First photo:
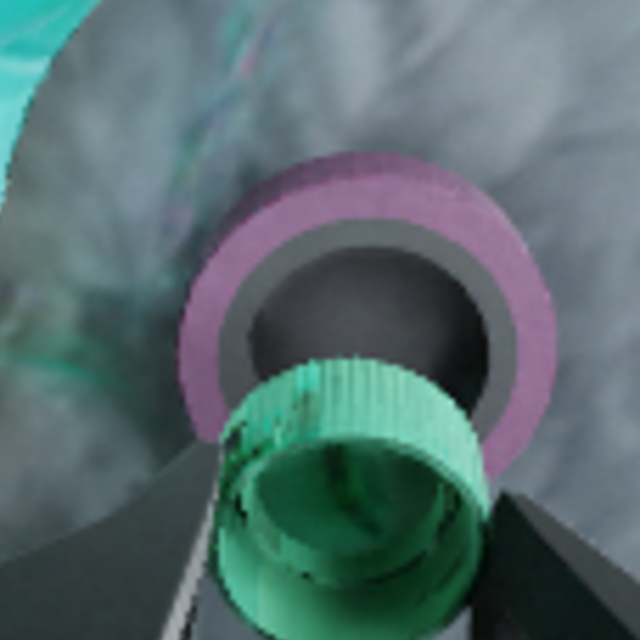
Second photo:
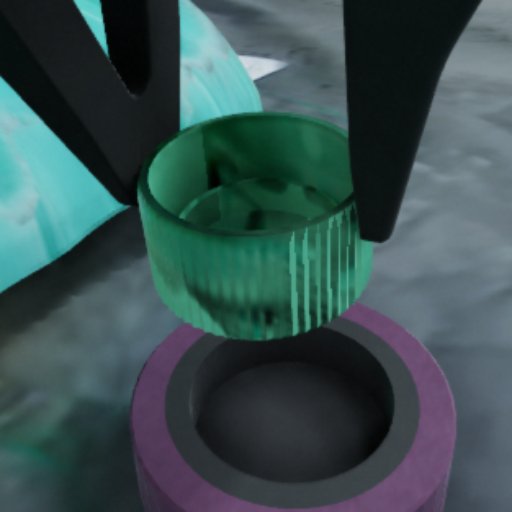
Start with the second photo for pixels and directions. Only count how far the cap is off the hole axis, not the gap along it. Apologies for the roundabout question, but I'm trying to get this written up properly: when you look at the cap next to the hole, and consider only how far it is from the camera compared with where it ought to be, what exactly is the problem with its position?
It's too close to the camera
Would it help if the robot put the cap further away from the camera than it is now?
Yes
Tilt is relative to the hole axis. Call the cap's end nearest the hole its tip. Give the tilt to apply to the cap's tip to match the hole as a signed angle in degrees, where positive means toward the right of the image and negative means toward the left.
-2°
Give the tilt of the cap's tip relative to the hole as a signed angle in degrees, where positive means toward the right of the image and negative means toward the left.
+2°
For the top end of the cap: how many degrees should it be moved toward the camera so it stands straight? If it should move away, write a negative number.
-4°
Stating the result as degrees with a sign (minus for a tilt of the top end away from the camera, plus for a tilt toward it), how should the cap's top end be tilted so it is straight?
-4°
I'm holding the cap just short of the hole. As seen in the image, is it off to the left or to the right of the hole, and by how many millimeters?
To the left, 4 mm
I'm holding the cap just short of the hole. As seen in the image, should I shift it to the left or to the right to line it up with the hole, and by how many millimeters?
To the right, 4 mm
